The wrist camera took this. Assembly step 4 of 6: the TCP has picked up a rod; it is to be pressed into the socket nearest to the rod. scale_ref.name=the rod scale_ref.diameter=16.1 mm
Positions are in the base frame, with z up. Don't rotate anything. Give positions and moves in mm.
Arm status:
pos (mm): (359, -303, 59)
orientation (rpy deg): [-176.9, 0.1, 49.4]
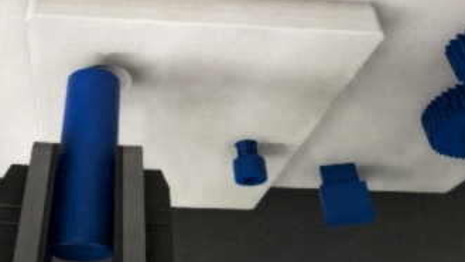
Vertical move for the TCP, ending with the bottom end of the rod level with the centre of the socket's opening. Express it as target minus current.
(0, 0, -8)
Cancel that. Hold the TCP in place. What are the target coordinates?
(359, -303, 59)
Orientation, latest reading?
[-176.9, 0.1, 49.4]
